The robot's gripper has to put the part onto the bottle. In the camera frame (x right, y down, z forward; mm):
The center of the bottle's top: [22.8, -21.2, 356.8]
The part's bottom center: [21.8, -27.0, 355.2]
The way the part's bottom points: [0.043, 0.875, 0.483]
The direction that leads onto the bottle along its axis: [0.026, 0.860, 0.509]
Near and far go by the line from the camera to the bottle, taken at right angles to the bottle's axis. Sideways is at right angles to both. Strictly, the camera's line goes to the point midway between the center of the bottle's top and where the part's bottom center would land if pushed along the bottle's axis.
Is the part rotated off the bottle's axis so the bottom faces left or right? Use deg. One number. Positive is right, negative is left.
1.1

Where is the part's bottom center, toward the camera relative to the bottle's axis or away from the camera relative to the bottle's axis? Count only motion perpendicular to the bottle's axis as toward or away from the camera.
Away

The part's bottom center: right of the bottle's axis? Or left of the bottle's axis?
Left

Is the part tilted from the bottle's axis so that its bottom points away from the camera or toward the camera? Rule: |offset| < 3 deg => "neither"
neither
